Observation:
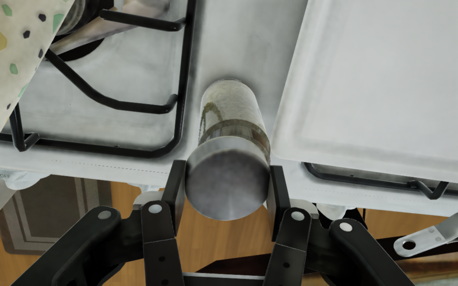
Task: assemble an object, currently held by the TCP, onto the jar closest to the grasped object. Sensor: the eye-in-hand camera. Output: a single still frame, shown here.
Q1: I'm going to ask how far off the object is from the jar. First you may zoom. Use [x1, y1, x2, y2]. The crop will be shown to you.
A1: [150, 110, 310, 270]
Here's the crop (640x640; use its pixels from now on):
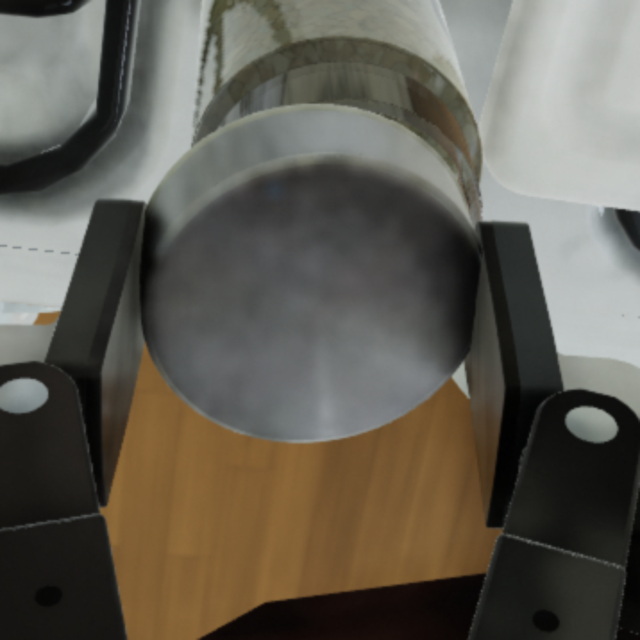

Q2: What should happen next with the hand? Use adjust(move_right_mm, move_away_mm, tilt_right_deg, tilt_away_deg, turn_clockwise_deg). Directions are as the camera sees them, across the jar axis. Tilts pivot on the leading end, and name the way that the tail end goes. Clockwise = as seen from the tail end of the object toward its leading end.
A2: adjust(5.5, -1.9, -4, 0, 0)

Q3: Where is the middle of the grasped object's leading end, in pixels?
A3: (305, 251)

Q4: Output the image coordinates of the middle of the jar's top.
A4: (342, 224)

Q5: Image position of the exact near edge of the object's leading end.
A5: (290, 102)

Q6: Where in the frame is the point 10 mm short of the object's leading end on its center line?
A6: (313, 293)

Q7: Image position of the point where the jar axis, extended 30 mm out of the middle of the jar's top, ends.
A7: (358, 362)

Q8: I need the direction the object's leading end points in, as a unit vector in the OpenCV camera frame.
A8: [-0.12, -0.47, 0.88]

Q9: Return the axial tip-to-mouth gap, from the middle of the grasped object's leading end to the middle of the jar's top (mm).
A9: 2.9

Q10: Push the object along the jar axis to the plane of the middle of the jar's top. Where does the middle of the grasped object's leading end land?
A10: (304, 239)

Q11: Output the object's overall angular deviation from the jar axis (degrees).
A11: 4.5
